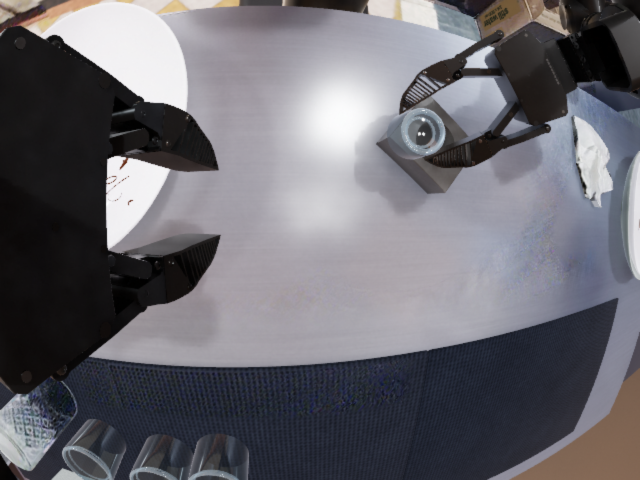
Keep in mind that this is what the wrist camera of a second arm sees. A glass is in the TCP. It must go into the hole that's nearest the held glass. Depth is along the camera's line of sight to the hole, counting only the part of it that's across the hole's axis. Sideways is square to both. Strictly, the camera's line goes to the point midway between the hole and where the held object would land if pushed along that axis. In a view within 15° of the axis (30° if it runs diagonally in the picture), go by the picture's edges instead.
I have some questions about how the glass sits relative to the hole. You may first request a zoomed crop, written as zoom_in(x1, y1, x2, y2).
zoom_in(310, 60, 500, 250)
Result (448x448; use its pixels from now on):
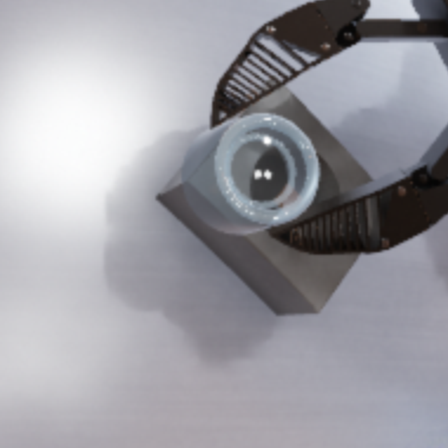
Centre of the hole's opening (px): (297, 195)
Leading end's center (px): (236, 178)
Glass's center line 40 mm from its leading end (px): (267, 168)
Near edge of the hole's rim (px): (255, 212)
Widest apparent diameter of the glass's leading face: 113 px
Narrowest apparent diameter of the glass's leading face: 104 px
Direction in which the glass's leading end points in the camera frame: [-0.02, -0.23, 0.97]
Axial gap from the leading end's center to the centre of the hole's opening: 12 mm
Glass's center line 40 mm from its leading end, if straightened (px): (279, 158)
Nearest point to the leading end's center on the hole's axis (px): (310, 190)
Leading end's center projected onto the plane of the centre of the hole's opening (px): (224, 183)
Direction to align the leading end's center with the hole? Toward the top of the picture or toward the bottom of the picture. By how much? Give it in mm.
Down, 17 mm
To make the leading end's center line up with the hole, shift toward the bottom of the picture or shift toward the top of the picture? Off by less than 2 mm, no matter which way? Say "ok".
Down
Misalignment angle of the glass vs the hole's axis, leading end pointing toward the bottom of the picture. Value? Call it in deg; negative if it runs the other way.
-2.7
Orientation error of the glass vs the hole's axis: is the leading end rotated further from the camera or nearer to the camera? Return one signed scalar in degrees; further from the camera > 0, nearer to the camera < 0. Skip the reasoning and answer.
+9.7
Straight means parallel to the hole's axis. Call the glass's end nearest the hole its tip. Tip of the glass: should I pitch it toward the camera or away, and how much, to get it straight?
Toward, 9.7°
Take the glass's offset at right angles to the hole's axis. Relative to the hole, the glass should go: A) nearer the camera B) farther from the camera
B
